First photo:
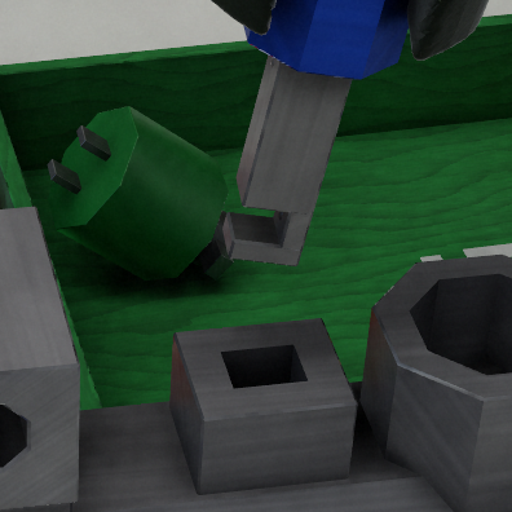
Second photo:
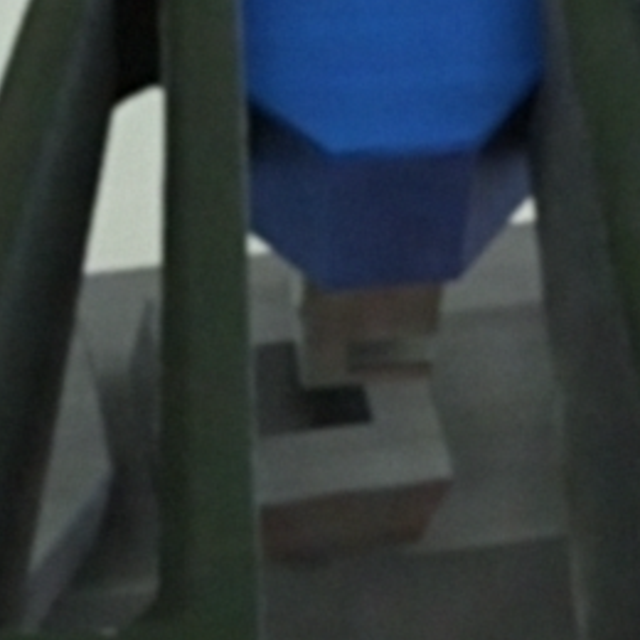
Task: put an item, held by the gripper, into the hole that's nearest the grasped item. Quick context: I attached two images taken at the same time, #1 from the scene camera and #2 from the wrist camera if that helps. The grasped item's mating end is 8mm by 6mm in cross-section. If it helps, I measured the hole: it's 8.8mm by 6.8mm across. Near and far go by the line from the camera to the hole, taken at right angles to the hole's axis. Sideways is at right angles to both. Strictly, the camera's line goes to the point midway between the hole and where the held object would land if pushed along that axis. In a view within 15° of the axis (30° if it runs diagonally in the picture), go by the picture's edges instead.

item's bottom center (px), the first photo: (259, 248)
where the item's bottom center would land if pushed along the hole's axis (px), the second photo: (321, 429)

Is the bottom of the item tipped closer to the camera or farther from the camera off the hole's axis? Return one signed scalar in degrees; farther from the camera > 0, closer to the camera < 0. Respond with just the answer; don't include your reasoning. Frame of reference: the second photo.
+6

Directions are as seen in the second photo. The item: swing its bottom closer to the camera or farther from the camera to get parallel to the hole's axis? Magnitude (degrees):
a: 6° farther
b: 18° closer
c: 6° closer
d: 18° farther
c
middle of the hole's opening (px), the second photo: (299, 385)
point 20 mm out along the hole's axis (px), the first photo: (276, 223)
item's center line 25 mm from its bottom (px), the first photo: (314, 51)
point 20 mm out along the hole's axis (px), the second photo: (355, 250)

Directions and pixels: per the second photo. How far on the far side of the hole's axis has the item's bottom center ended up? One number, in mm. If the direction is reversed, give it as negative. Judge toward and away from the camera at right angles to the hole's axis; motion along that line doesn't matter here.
-2.4

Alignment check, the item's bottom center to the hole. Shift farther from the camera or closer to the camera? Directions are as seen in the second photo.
farther

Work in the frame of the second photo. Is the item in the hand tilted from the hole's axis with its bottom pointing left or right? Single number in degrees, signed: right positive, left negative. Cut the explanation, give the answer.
+8

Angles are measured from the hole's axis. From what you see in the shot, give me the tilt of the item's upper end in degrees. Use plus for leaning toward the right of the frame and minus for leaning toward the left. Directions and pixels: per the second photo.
-8°
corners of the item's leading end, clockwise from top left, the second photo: (291, 299), (421, 288), (433, 379), (301, 390)
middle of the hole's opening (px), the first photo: (264, 366)
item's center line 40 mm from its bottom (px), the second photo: (381, 20)
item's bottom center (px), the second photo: (361, 339)
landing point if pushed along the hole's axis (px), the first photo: (251, 349)
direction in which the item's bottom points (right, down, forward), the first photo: [-0.18, 0.78, 0.60]

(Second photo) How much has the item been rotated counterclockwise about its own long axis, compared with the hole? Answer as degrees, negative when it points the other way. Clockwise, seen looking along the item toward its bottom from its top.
-7

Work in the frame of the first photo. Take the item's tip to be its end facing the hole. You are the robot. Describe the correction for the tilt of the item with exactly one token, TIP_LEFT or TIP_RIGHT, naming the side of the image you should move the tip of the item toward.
TIP_RIGHT

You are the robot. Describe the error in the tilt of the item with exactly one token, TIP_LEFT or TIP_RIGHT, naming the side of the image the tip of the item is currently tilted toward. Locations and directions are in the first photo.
TIP_LEFT
